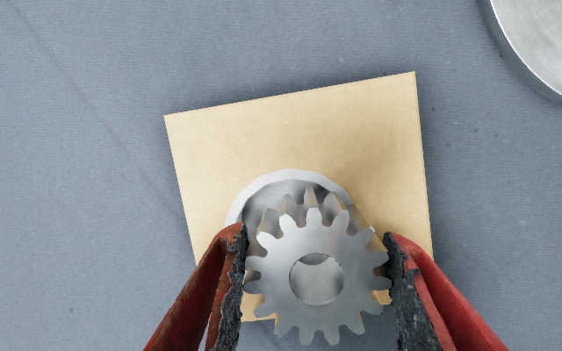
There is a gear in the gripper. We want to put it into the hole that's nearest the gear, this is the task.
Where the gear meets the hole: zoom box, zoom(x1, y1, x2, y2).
zoom(120, 61, 410, 351)
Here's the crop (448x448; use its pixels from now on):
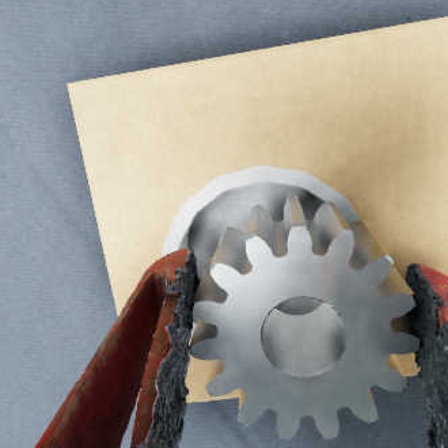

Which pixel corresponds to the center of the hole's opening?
(267, 272)

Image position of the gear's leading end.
(296, 284)

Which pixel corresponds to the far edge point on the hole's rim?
(273, 358)

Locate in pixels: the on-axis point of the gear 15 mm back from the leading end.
(300, 312)

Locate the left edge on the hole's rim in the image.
(175, 277)

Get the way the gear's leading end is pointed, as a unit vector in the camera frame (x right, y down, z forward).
[0.05, -0.15, 0.99]

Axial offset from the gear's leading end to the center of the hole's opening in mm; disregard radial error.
2.4 mm

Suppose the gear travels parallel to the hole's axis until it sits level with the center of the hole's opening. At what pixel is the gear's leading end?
(295, 280)

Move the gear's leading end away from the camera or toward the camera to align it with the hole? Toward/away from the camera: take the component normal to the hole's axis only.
Toward

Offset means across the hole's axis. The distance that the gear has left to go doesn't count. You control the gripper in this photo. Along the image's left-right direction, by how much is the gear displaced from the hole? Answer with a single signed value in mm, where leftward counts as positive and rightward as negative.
-6.7 mm

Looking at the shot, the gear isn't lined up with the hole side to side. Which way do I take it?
Left
